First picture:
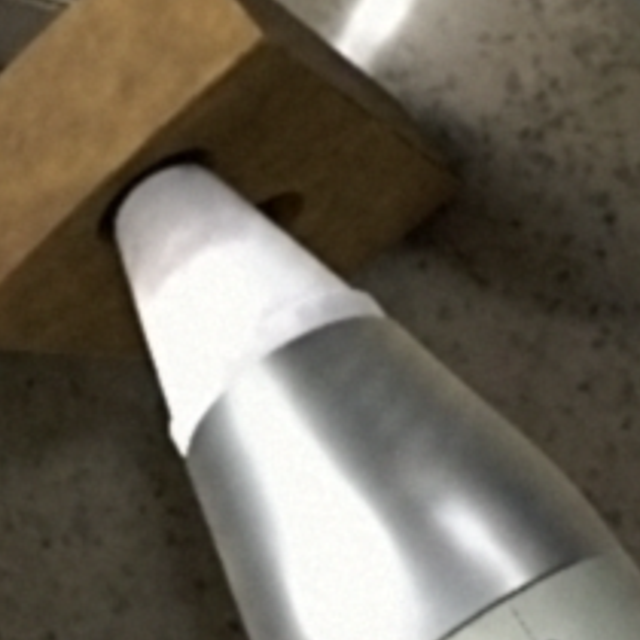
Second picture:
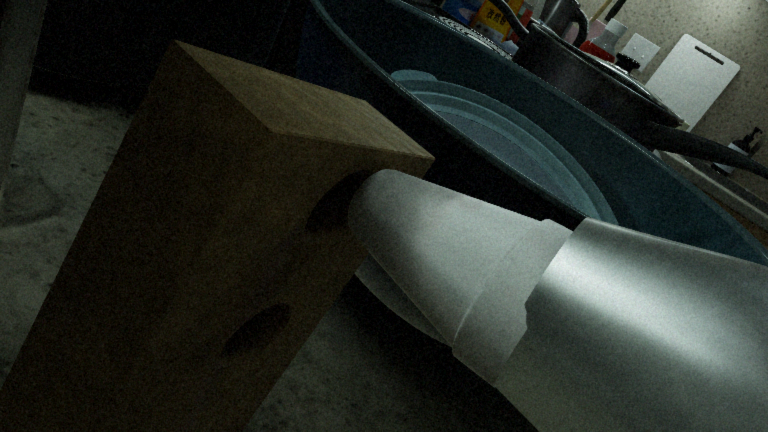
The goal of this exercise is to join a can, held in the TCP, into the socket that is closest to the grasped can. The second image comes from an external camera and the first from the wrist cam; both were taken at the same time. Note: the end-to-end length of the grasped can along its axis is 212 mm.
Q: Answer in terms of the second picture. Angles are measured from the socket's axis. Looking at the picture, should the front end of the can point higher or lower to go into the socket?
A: higher
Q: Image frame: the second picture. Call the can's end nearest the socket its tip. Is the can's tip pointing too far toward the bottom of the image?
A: Yes
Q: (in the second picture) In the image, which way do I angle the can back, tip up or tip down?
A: Tip up
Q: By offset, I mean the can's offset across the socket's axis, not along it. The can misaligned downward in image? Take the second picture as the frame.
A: No
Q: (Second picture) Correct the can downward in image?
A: Yes
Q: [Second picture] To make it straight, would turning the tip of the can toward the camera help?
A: Yes
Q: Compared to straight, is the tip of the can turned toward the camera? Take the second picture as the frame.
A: No
